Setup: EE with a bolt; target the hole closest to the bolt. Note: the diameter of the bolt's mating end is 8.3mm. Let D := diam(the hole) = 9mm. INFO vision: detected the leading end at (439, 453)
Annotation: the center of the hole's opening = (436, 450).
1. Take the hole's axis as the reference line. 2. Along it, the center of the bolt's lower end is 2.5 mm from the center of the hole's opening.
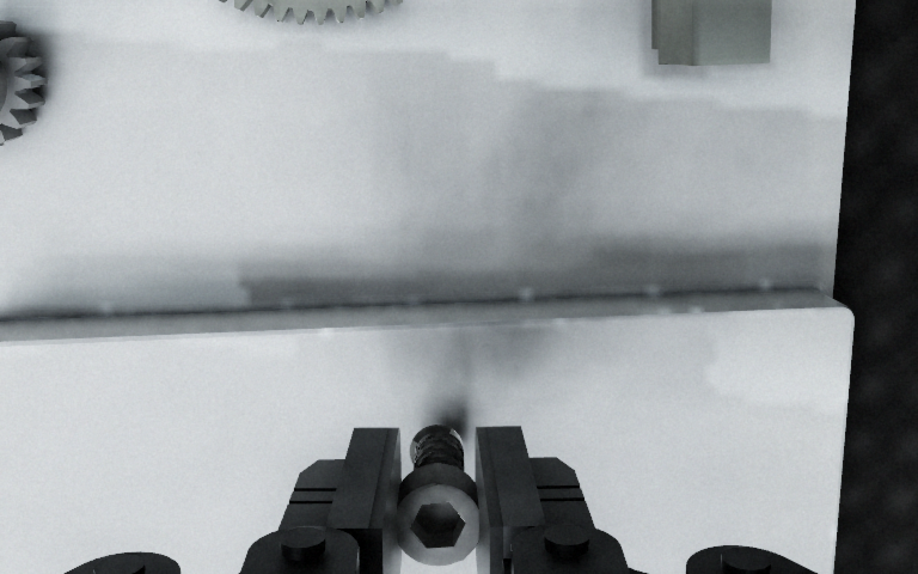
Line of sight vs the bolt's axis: 21.0 deg

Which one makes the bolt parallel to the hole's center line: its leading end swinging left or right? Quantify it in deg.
6.3 deg left
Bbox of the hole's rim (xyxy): [410, 425, 462, 474]

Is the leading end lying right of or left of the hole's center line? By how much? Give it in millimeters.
0.3 mm right
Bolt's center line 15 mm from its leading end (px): (438, 488)
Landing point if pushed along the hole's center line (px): (437, 447)
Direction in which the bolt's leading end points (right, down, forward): [-0.01, -0.21, 0.98]
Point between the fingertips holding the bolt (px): (437, 507)
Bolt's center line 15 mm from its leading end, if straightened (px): (449, 490)
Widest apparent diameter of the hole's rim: 53 px
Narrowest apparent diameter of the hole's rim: 48 px
